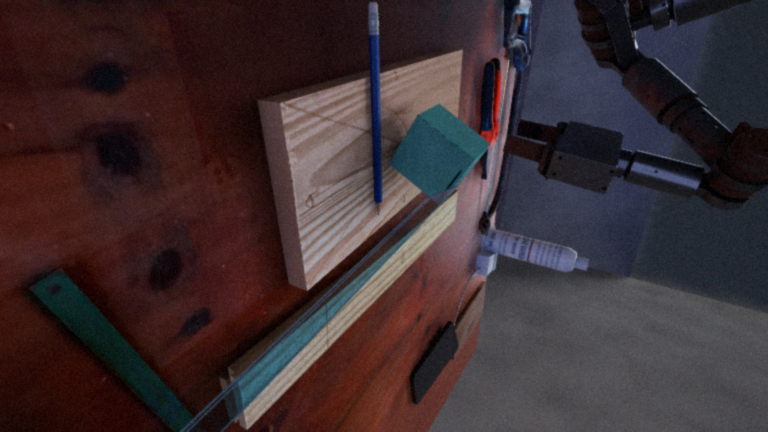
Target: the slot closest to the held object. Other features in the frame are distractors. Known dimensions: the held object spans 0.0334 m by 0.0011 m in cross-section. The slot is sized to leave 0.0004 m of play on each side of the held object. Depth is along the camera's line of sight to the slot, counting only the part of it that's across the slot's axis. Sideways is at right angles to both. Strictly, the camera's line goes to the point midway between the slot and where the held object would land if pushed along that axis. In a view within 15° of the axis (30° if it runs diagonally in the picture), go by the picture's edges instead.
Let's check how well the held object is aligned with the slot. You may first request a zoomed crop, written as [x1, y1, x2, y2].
[340, 130, 460, 250]
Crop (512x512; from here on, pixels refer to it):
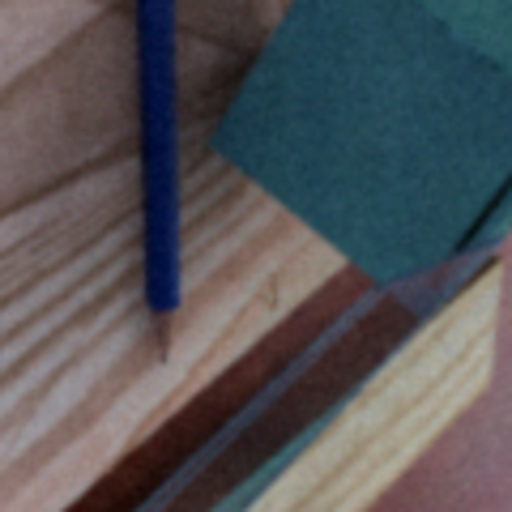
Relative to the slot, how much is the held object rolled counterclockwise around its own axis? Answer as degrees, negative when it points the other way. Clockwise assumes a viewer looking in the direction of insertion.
-26.5
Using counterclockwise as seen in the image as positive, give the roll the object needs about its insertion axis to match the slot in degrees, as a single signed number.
26.5
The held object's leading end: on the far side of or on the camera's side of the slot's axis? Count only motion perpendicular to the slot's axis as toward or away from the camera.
far side
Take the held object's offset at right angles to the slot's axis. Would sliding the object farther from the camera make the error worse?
Yes
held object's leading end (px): [438, 262]
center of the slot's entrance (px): [472, 232]
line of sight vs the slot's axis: 30.9 degrees
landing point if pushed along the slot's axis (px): [465, 237]
